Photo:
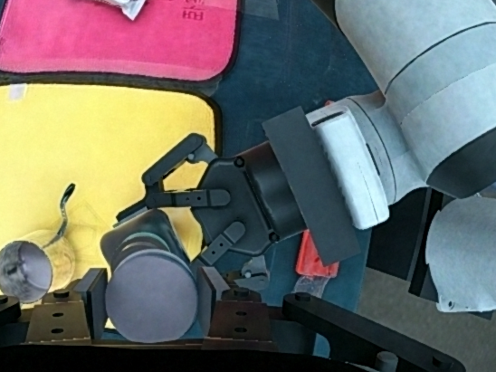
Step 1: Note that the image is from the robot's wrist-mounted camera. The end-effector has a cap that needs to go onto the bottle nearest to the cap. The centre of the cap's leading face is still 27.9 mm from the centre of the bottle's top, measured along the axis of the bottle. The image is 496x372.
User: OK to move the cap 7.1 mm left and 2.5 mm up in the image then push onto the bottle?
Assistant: Yes. It's already straight, so go ahead.
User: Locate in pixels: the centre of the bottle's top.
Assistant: (140, 274)
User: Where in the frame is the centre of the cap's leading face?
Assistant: (152, 291)
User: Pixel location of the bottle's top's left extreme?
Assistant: (110, 274)
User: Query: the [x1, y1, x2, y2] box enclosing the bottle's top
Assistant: [111, 244, 169, 302]
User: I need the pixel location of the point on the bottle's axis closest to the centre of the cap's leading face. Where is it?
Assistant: (136, 286)
